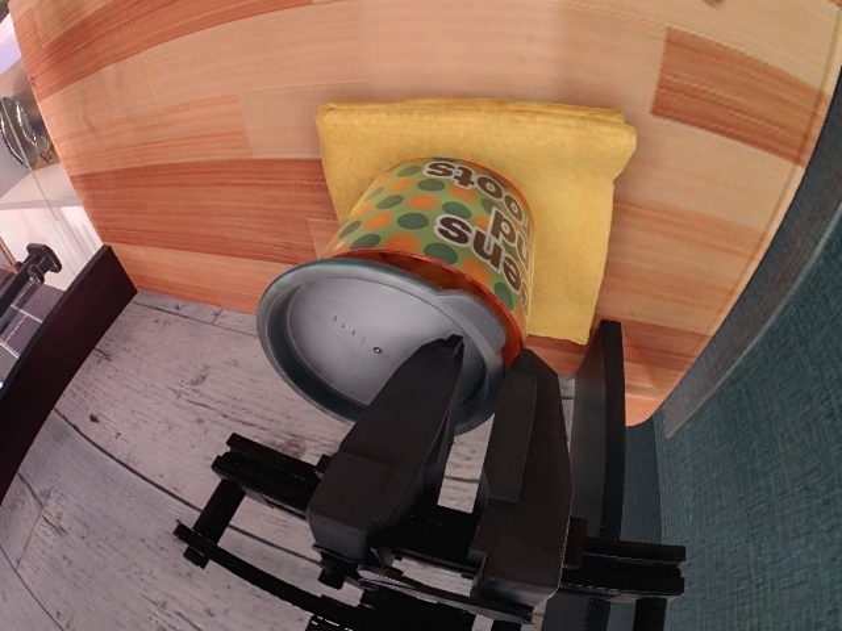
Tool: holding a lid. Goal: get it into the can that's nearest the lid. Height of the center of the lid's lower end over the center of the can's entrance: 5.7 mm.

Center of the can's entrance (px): [405, 343]
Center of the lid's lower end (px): [380, 352]
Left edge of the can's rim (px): [301, 301]
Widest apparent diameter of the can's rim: 227 px
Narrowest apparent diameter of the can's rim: 138 px
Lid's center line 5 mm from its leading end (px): [374, 366]
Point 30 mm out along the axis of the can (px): [369, 442]
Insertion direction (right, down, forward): [0.26, -0.72, 0.64]
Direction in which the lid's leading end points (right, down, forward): [0.23, -0.67, 0.71]
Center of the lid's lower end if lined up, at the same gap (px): [399, 359]
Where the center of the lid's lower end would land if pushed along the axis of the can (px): [386, 336]

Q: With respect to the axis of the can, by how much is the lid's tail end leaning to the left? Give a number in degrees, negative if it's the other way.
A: 0

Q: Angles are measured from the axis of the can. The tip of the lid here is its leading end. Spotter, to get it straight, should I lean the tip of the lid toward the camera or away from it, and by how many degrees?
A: Toward the camera, 5°

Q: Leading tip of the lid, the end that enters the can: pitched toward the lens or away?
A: Away

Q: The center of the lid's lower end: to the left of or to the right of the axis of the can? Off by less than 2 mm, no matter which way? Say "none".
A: Left
